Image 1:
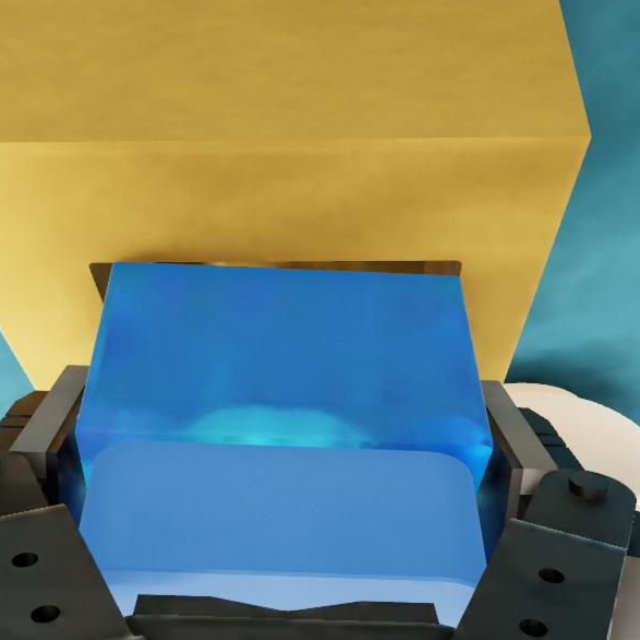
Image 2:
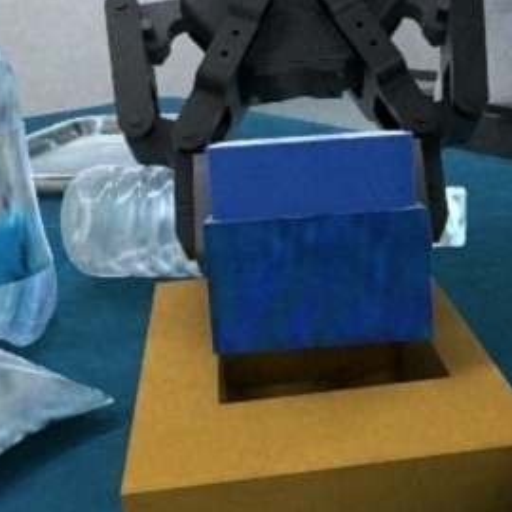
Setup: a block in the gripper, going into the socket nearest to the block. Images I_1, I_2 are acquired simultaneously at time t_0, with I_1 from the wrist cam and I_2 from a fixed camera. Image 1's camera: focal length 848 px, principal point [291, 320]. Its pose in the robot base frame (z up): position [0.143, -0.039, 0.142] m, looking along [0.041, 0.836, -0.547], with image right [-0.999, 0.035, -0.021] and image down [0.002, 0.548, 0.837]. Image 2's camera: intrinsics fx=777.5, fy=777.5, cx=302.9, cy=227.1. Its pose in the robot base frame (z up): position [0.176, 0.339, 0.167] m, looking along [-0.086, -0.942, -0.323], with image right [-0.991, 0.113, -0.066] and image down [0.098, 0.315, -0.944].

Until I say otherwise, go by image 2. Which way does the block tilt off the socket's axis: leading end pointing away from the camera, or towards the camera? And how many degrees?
11 deg towards
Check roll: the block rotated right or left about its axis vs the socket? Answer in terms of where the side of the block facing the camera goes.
Left
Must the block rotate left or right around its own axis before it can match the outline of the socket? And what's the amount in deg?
5 deg right
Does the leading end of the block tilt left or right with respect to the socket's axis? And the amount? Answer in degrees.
0 deg
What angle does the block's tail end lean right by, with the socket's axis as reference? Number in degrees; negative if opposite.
0
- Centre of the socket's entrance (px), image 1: [282, 358]
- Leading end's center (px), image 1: [281, 382]
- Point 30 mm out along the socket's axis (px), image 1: [277, 494]
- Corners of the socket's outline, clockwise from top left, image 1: [86, 262], [464, 260], [426, 429], [151, 428]
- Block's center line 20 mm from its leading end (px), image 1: [279, 464]
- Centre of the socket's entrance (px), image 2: [320, 337]
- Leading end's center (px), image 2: [319, 318]
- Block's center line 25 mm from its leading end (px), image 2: [314, 241]
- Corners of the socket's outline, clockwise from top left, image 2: [216, 306], [398, 286], [451, 377], [218, 404]
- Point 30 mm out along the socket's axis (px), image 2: [315, 250]
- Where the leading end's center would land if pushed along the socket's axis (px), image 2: [320, 336]
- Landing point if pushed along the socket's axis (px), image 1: [282, 355]
